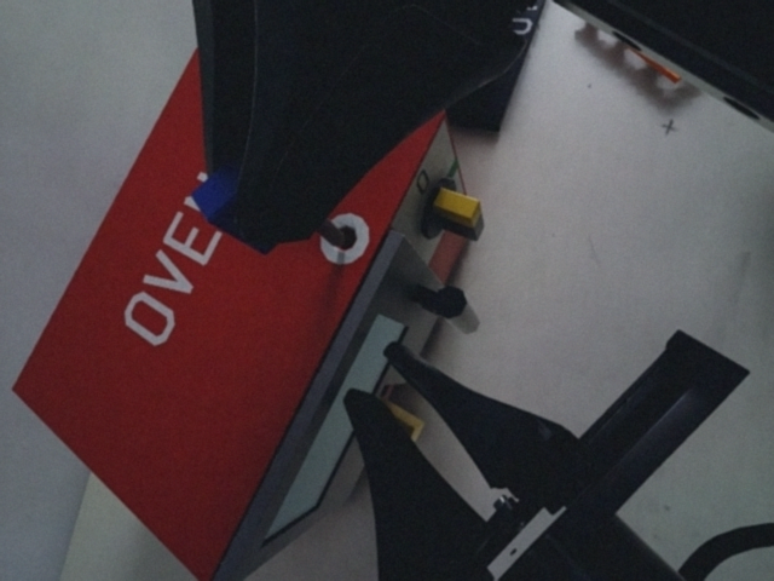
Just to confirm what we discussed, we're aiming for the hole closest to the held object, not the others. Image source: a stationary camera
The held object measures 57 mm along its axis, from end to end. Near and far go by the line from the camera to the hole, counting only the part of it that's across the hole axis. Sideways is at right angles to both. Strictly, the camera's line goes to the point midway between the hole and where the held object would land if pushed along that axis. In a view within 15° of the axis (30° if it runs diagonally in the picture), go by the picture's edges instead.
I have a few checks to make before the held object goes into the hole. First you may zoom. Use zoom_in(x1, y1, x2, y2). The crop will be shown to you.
zoom_in(280, 180, 410, 310)
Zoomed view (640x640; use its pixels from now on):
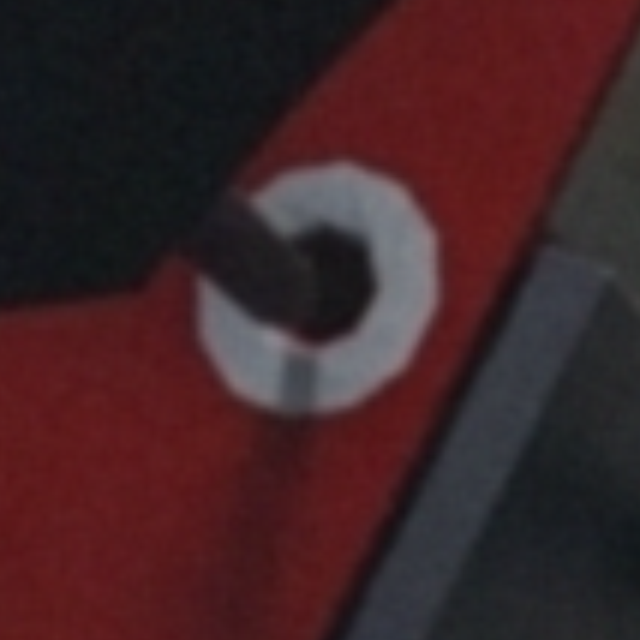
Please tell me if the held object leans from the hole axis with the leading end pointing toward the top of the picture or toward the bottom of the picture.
down
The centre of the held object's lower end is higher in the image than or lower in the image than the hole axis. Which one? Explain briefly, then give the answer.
Leading end at [304, 313], hole at [316, 288]
Gap along the axis ≈ 1.6 mm
Pushed straight in, it lands at [313, 320]
Its miss has a component of 27.1 px toward the bottom of the picture
Scale that way ≈ 12.92 px/mm
Offset = 27.1 / 12.92 = 2.1 mm
=> lower
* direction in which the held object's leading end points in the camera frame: [0.27, 0.24, 0.93]
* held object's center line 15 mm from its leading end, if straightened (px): [214, 245]
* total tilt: 3°
